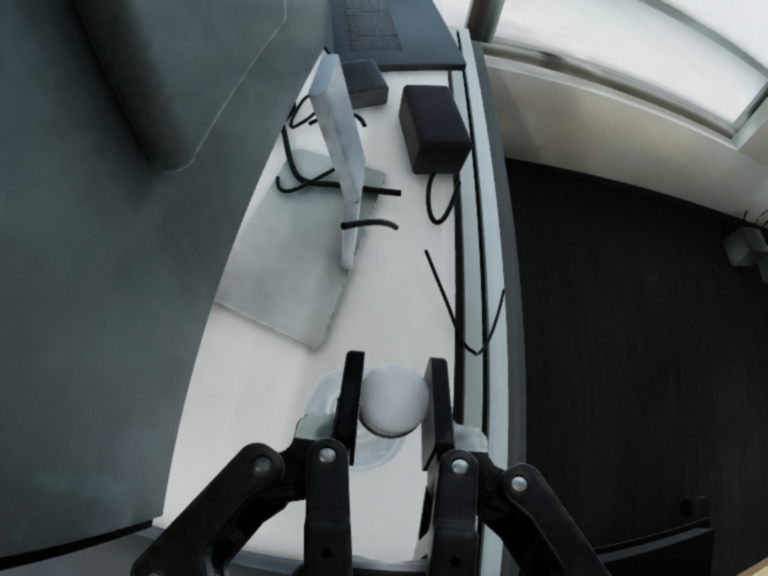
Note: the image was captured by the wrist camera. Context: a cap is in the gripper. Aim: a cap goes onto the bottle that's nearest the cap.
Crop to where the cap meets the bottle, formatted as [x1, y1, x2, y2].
[300, 300, 480, 480]
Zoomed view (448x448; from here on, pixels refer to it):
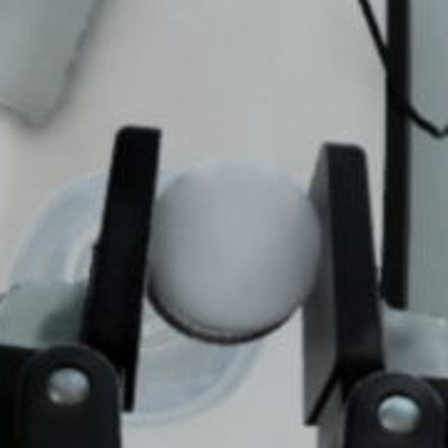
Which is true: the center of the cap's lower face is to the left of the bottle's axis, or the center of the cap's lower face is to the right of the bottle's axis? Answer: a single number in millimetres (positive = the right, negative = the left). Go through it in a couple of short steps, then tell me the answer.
Leading end at (225, 258), bottle at (141, 274)
Gap along the axis ≈ 25.3 mm
Pushed straight on, it lands at (212, 275)
Its miss has a component of 71.1 px to the right
Scale that way ≈ 5.51 px/mm
Offset = 71.1 / 5.51 = 12.9 mm
Answer: 12.9
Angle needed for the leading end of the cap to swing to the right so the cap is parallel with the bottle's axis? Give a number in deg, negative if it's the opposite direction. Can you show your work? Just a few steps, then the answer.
Leading end at (225, 258)
10 mm back along its center line: (231, 249)
If it were straight, that would be at (231, 250)
The difference has a component of 0.0 px to the right
At about 6.82 px/mm, that's 0.0 / 6.82 = 0.0 mm
Its top leans asin(0.0 / 10) = 0° that way
Answer: 0
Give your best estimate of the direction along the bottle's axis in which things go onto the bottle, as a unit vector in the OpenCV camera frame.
[-0.07, 0.41, 0.91]
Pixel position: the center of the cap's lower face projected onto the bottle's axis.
(142, 257)
